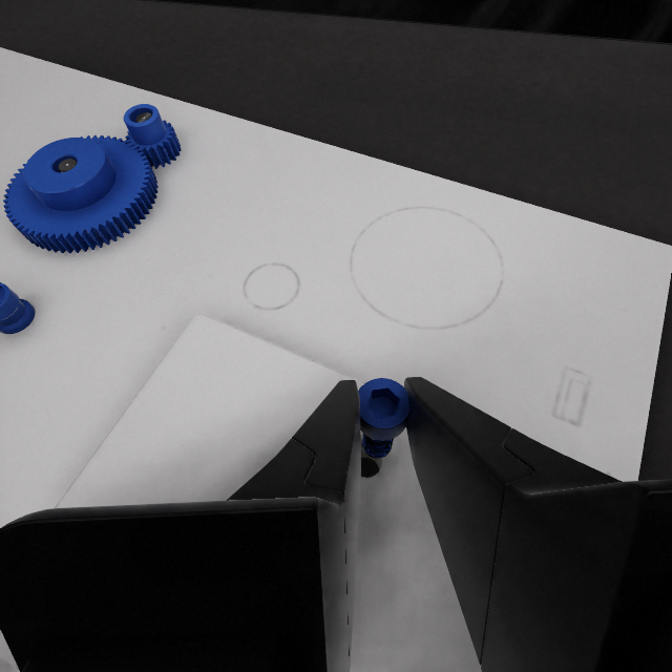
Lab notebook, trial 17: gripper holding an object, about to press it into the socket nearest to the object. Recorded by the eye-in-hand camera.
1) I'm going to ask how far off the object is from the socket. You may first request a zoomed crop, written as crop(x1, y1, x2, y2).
crop(310, 380, 420, 490)
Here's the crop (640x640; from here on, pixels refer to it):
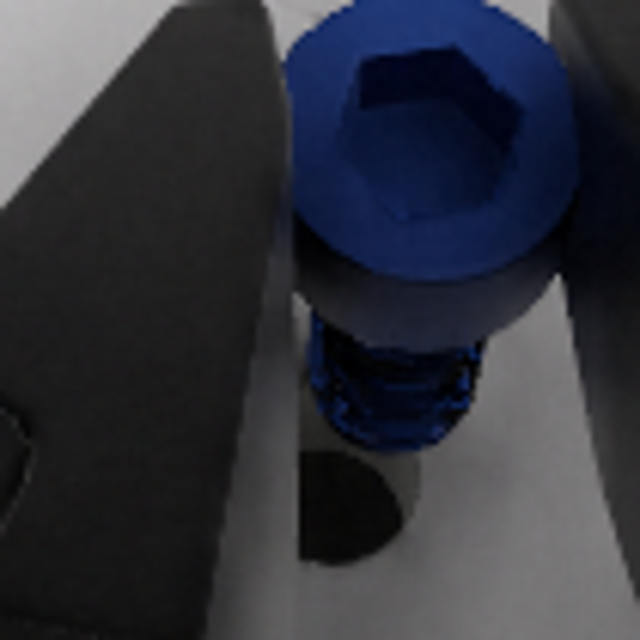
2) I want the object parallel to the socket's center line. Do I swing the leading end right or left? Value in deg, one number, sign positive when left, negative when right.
-1
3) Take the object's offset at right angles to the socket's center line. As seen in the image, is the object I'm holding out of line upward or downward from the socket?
upward
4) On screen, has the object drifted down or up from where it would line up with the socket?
Up
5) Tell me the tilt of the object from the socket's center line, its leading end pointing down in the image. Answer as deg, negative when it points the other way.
4
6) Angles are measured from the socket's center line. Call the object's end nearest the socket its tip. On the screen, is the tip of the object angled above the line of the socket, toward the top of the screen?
No
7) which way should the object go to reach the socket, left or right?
left
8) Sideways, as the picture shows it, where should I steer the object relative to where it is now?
Further left
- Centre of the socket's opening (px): (329,471)
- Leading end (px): (390,371)
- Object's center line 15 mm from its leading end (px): (407,255)
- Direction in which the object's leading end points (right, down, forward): [0.03, 0.55, 0.84]
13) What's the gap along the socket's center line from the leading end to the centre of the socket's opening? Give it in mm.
Hard to tell when looking along the axis: probably 0 to 9 mm. A side view would settle it.
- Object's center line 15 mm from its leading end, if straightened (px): (405,280)
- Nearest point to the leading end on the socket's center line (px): (332,445)
